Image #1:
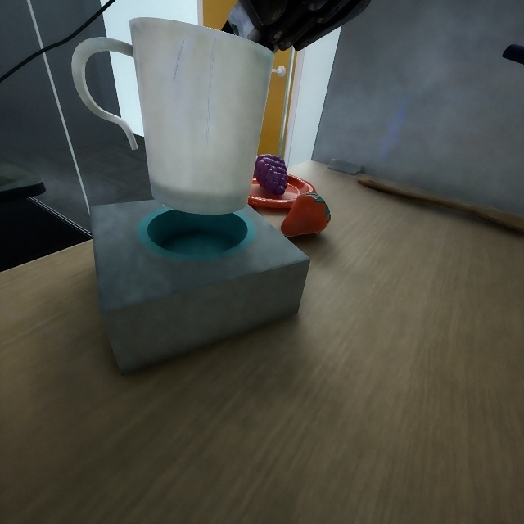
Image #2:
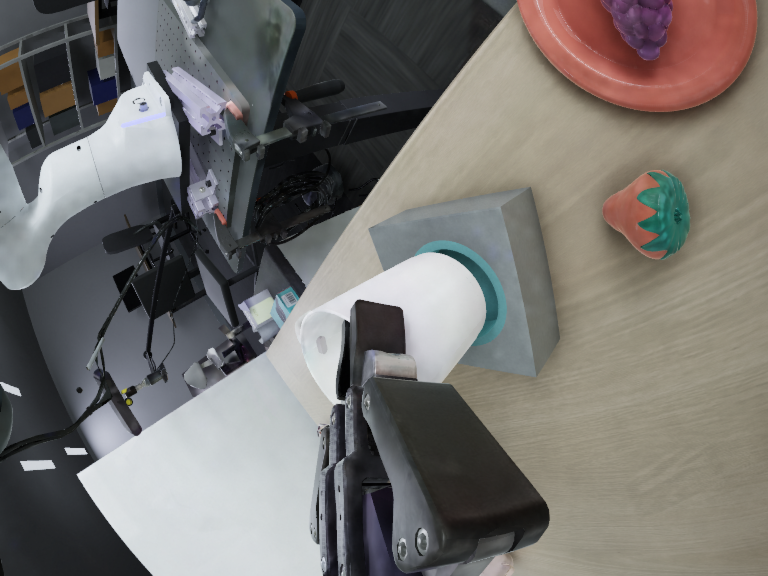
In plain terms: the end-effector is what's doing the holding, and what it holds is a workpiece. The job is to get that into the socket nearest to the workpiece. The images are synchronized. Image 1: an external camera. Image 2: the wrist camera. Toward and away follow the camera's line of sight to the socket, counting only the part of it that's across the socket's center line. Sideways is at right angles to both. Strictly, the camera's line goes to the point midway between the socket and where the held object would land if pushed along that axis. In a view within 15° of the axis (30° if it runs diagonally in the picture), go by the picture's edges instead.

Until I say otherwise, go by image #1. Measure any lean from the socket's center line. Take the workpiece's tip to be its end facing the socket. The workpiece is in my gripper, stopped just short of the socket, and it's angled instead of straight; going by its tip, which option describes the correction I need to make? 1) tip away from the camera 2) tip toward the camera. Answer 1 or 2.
1

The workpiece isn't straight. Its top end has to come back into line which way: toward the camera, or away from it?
toward

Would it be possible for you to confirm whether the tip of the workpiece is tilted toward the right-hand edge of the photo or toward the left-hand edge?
It is tilted toward the left-hand edge.

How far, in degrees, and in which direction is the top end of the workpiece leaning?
4° to the right

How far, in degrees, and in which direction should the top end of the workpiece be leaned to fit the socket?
4° to the left

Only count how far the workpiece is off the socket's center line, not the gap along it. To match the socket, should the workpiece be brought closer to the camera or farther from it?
Closer

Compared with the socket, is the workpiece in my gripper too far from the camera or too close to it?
It's too far from the camera.

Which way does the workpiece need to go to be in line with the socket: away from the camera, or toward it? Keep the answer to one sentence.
It needs to go toward the camera.

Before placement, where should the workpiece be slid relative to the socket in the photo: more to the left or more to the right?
It should be slid more to the left.

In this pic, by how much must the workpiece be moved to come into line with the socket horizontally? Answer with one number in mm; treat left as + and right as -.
+2.3 mm

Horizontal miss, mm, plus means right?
2.3 mm
